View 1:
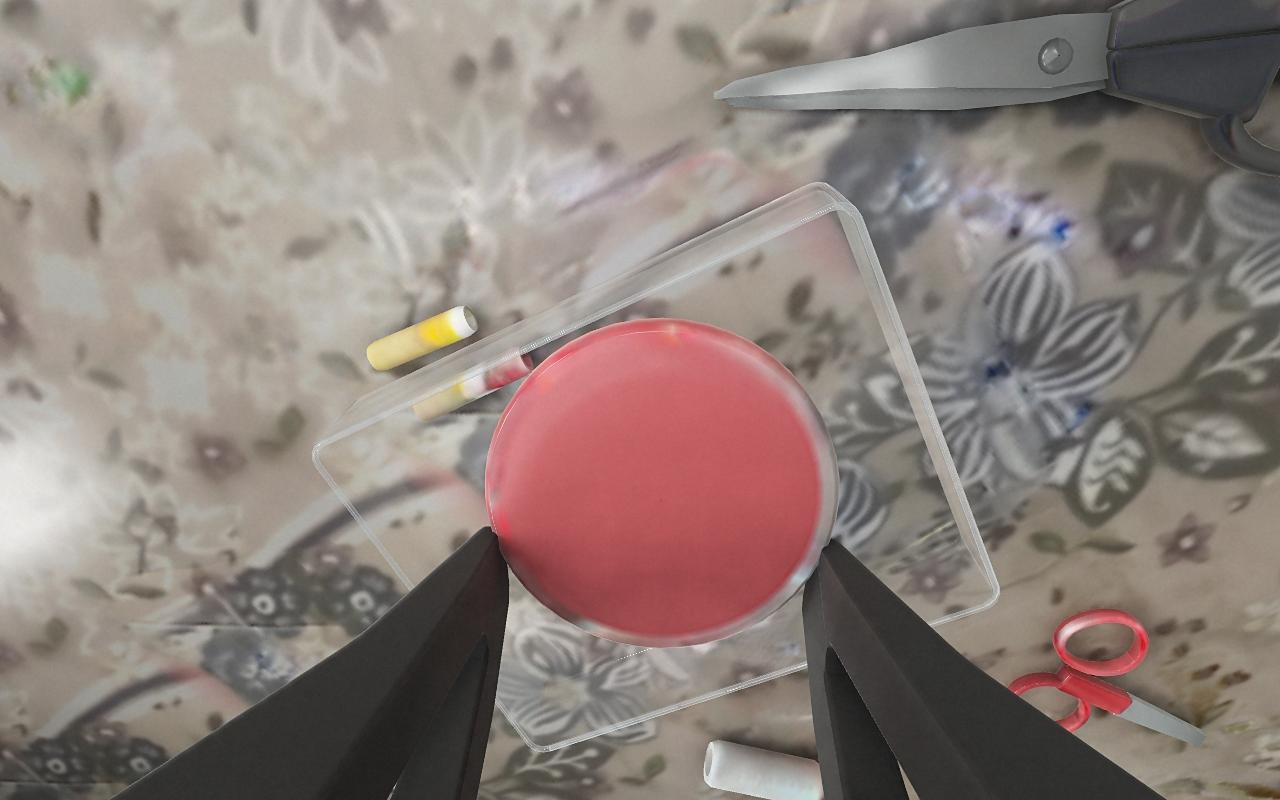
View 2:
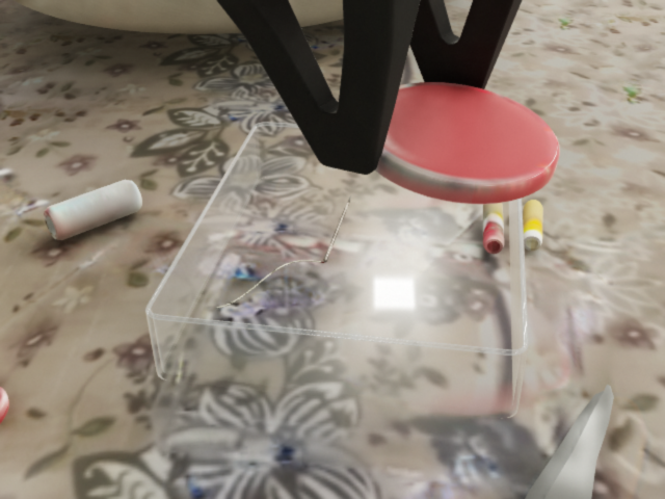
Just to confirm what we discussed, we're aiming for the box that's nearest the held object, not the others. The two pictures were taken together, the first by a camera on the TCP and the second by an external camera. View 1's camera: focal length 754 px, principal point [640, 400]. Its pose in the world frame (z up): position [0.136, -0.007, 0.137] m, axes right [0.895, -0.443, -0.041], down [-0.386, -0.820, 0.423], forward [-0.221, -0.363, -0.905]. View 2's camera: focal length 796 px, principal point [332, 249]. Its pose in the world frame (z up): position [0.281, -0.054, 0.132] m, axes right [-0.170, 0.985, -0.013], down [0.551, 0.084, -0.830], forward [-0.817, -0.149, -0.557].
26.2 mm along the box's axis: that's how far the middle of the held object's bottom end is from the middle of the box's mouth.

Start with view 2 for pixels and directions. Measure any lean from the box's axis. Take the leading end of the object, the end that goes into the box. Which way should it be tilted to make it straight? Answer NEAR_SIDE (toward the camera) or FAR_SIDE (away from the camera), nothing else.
NEAR_SIDE
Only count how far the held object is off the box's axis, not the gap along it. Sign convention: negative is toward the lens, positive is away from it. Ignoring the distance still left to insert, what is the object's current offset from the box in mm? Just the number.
-12.8
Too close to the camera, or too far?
Too close.
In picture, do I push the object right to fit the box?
No
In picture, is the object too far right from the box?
Yes
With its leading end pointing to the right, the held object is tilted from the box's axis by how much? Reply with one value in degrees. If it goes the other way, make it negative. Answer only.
-6
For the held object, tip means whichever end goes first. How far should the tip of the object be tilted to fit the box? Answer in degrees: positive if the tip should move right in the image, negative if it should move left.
+6°
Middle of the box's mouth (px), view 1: [663, 528]
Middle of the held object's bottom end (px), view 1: [660, 483]
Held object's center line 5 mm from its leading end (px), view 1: [660, 499]
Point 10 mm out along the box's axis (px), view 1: [663, 562]
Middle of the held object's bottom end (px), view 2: [453, 148]
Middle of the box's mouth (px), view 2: [361, 211]
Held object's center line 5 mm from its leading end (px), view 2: [457, 129]
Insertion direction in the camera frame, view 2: [0.01, 0.83, 0.56]
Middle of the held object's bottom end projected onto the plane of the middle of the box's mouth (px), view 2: [446, 241]
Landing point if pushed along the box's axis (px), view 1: [663, 403]
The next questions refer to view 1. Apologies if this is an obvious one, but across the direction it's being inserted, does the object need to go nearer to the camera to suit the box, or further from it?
further
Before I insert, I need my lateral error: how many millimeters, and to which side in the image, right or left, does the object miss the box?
0.7 mm, left
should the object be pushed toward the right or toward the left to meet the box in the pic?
toward the right
